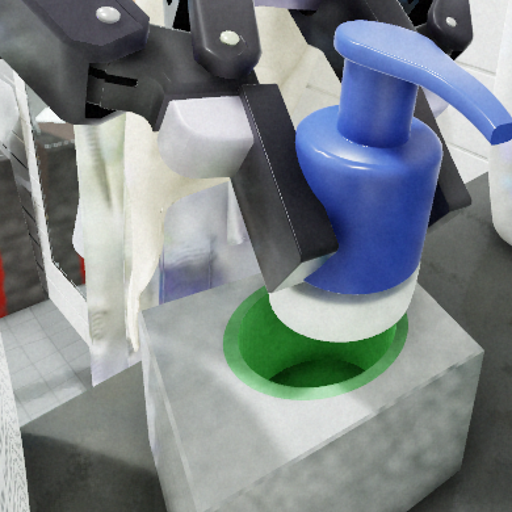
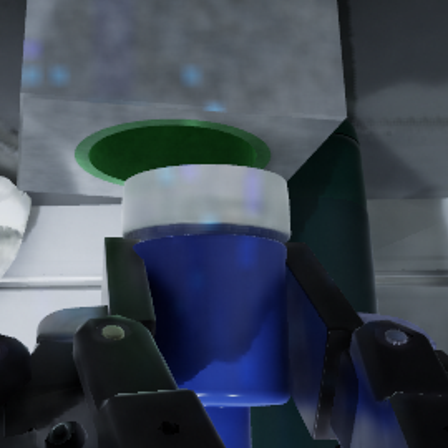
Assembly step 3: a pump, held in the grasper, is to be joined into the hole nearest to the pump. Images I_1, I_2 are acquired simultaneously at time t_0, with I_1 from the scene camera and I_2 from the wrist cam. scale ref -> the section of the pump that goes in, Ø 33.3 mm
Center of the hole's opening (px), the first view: (320, 323)
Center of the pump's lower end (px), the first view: (343, 286)
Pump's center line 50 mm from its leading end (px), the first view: (374, 95)
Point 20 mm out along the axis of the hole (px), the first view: (325, 251)
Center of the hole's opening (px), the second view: (171, 158)
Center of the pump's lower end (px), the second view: (204, 186)
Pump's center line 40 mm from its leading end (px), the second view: (208, 391)
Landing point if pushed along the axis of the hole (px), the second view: (203, 157)
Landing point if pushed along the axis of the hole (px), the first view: (341, 308)
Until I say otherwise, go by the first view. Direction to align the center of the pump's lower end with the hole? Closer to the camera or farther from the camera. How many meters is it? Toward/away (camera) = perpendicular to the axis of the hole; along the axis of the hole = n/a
Closer, 0.005 m
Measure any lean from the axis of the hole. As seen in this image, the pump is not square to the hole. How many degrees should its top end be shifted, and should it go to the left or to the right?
4 degrees, to the left
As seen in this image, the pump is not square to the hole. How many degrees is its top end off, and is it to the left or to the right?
4 degrees, to the right
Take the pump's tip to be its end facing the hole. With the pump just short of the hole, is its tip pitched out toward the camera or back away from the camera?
Back away from the camera
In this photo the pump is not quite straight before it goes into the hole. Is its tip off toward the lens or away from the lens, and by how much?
Away from the lens, 4°
